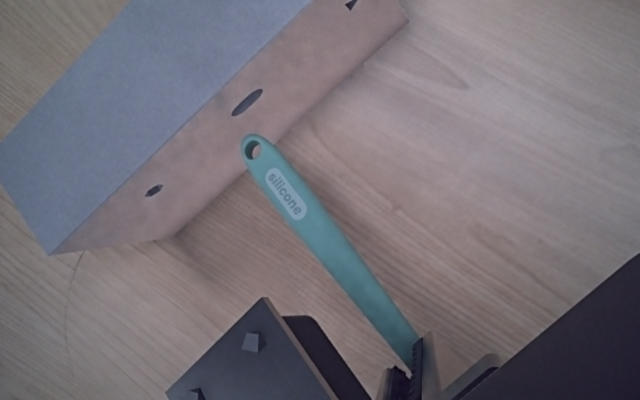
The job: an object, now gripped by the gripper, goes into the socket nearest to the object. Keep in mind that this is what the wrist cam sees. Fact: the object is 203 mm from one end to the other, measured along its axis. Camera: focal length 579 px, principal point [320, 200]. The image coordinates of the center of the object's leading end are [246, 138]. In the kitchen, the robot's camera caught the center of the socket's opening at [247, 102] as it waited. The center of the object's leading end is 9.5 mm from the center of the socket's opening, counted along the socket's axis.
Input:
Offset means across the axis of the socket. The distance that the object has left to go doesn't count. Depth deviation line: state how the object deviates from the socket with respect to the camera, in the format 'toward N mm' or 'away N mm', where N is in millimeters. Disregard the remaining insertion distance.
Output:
away 4.8 mm
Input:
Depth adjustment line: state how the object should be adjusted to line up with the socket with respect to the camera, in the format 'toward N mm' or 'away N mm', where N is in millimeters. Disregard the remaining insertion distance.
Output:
toward 4.8 mm
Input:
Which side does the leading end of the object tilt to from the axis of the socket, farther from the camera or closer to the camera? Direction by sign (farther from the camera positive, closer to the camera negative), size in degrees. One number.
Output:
15
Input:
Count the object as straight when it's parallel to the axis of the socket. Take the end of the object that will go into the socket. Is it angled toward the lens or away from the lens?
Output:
Away from the lens
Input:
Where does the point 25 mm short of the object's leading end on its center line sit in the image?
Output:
[280, 181]
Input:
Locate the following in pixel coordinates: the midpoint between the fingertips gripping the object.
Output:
[432, 379]
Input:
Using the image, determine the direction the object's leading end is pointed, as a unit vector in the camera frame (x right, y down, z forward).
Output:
[-0.57, -0.70, 0.43]
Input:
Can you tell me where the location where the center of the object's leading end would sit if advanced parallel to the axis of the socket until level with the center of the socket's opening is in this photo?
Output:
[232, 119]
